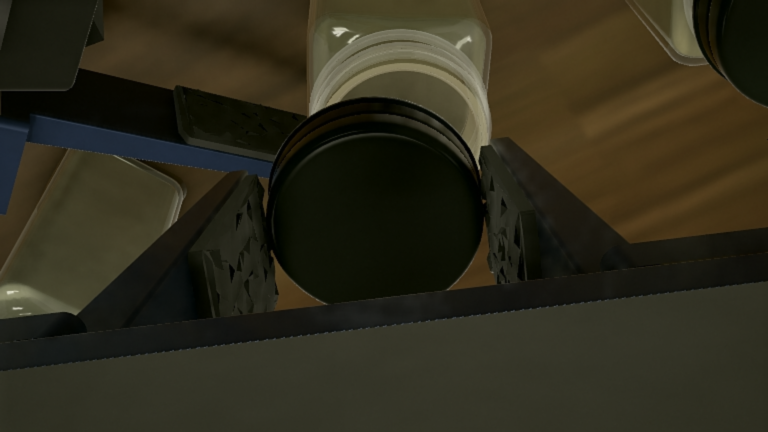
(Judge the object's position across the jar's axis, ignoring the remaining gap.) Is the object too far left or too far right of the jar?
left

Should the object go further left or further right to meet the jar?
right

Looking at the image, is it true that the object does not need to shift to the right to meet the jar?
No

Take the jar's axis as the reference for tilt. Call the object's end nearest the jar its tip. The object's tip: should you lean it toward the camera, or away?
toward

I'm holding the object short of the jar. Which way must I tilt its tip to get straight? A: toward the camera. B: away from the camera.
A

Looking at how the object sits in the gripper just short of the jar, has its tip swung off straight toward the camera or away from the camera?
Its tip has swung 5° away from the camera.

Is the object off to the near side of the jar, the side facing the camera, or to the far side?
far

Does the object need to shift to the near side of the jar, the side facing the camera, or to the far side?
near
